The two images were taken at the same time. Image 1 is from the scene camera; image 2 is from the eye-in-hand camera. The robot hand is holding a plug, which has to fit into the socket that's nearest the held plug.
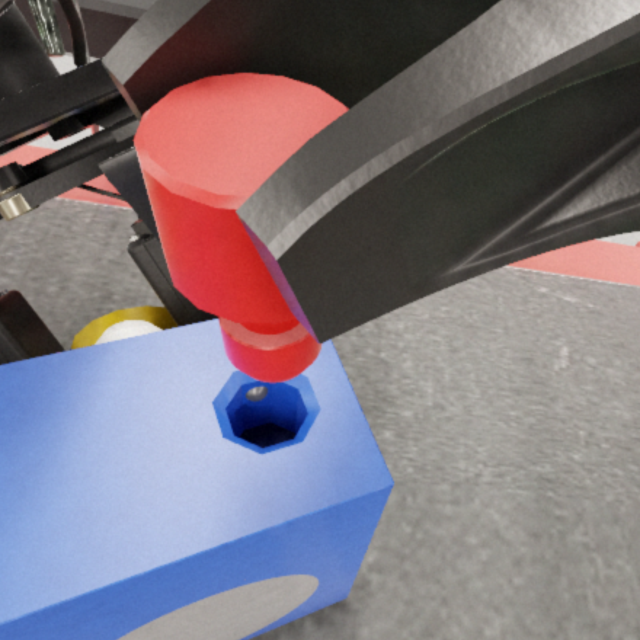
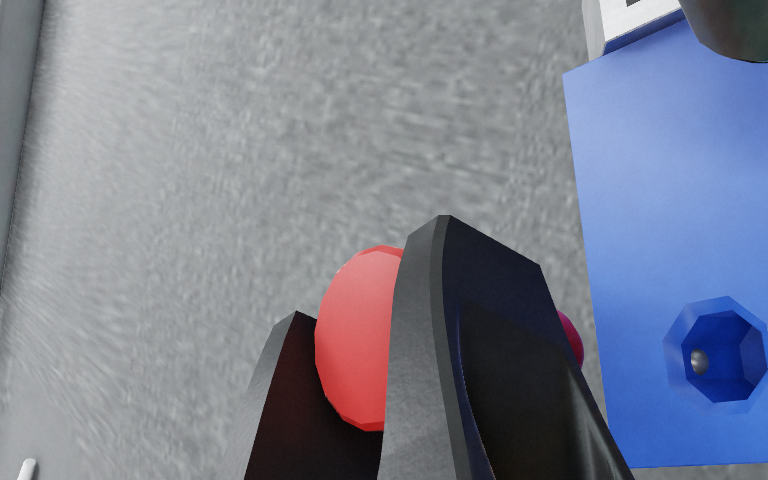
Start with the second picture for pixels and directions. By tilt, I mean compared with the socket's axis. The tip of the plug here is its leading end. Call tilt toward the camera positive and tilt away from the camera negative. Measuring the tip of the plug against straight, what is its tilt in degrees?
-4°
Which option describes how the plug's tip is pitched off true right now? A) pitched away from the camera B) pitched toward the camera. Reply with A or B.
A
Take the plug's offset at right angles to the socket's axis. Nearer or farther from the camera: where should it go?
nearer
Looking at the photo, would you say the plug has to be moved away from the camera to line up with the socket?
No
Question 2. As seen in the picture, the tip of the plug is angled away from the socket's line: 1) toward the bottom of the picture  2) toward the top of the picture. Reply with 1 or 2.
1
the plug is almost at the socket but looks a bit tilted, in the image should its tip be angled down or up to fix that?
its tip should be angled up.
